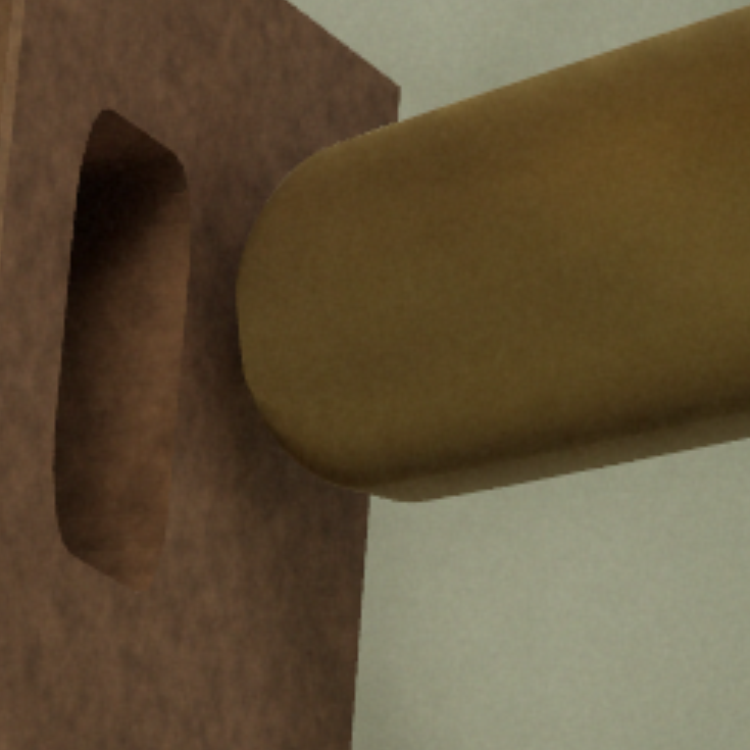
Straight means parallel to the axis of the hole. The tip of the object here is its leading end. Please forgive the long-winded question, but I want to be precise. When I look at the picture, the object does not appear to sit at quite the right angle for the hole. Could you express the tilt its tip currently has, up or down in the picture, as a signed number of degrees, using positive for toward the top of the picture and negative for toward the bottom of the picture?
-9°
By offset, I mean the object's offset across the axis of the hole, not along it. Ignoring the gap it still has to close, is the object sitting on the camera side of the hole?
No
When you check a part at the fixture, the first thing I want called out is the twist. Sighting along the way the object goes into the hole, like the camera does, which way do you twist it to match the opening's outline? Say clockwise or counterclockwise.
clockwise
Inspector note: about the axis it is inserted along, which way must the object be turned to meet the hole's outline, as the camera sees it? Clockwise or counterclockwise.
clockwise
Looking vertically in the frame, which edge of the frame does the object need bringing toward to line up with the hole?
The top edge
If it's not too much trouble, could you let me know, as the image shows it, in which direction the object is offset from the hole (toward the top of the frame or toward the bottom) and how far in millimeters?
Toward the bottom of the frame, 1 mm
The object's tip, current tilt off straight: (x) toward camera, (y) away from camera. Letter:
y
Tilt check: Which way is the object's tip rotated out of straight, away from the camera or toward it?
The tip is rotated 6° away from the camera.
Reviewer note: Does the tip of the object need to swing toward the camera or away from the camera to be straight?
The tip needs to swing 6° toward the camera.
